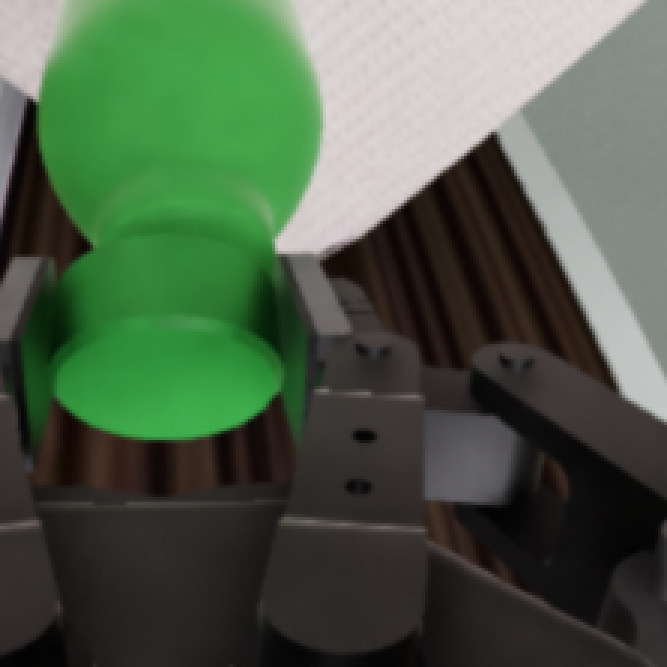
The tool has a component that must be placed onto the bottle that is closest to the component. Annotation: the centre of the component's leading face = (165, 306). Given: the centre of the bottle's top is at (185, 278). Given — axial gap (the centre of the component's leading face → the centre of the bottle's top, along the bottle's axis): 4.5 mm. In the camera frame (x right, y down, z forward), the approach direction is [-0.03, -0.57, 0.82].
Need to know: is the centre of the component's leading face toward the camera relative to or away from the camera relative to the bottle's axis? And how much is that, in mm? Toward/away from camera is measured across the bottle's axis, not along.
2.6 mm away

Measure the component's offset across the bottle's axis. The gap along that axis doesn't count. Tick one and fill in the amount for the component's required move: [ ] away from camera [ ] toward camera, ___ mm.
Toward camera, 2.6 mm

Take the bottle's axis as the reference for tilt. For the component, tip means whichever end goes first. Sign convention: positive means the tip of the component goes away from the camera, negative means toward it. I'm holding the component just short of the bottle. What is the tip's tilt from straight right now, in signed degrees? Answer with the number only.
-9
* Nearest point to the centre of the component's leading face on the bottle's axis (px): (186, 295)
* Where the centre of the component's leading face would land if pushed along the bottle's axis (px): (164, 288)
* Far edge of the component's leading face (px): (167, 364)
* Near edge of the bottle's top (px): (184, 206)

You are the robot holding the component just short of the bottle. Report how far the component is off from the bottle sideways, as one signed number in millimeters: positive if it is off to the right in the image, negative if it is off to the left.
-3.8 mm

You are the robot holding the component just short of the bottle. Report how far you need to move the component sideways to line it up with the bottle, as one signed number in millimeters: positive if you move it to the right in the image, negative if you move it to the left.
+3.8 mm
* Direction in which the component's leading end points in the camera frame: [-0.03, -0.70, 0.71]
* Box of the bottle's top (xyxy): [94, 206, 275, 339]
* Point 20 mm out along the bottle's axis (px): (188, 360)
